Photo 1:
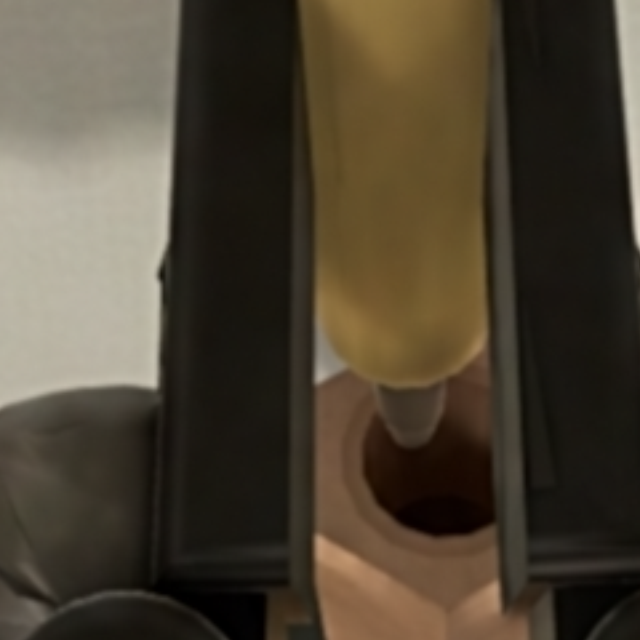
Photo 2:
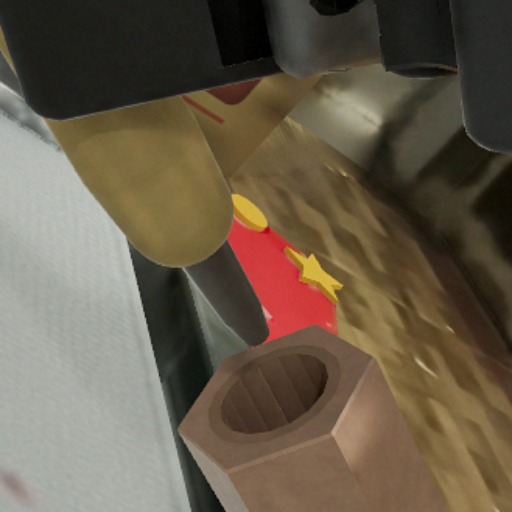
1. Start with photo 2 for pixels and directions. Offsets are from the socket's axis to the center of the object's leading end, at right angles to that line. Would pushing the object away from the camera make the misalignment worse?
No
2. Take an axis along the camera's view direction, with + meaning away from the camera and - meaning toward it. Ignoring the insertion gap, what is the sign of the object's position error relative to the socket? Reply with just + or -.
-
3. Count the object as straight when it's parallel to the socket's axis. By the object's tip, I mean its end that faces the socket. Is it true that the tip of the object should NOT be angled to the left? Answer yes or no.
no
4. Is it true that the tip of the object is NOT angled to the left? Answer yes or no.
yes
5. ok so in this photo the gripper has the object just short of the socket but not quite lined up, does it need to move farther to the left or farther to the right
farther to the left
